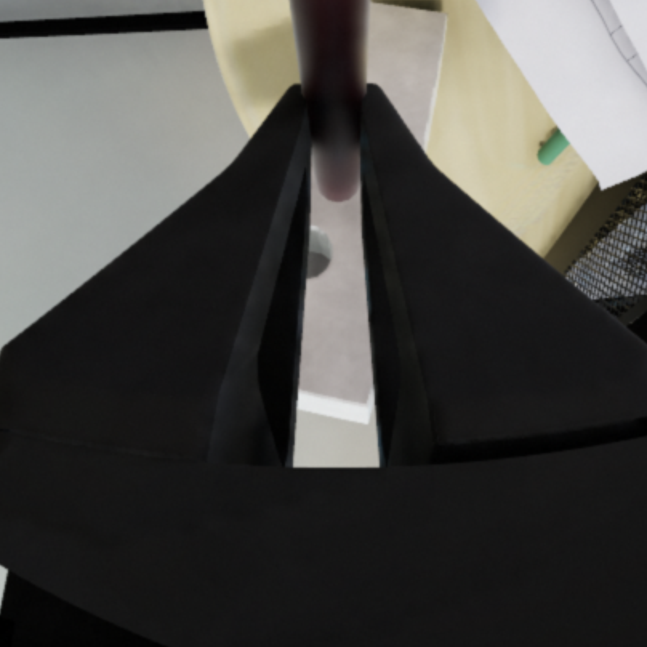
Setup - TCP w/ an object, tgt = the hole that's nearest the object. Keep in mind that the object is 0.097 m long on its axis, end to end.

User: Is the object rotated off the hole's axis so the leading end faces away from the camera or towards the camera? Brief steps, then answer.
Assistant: If it were straight, the object would be seen about 27° from end-on
It's seen about 18° from end-on
Its back end leans 27 - 18 = 9° towards the camera, so its leading end points away from the camera
=> Away
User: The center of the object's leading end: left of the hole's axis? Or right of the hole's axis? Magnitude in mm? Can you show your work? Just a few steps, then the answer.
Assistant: Leading end at (338, 179), hole at (305, 251)
Gap along the axis ≈ 16.4 mm
Pushed straight in, it lands at (341, 209)
Its miss has a component of 41.6 px right
Scale that way ≈ 4.07 px/mm
Offset = 41.6 / 4.07 = 10.2 mm
=> Right, 10.2 mm
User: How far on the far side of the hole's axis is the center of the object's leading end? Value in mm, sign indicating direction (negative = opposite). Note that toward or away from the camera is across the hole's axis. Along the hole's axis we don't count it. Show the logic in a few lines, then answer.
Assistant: Leading end at (338, 179), hole at (305, 251)
Gap along the axis ≈ 16.4 mm
Pushed straight in, it lands at (341, 209)
Its miss has a component of 36.6 px away from the camera
Scale that way ≈ 3.66 px/mm
Offset = 36.6 / 3.66 = 10.0 mm
=> 10.0
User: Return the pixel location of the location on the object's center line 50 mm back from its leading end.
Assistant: (333, 84)
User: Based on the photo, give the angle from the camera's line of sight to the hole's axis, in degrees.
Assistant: 22°
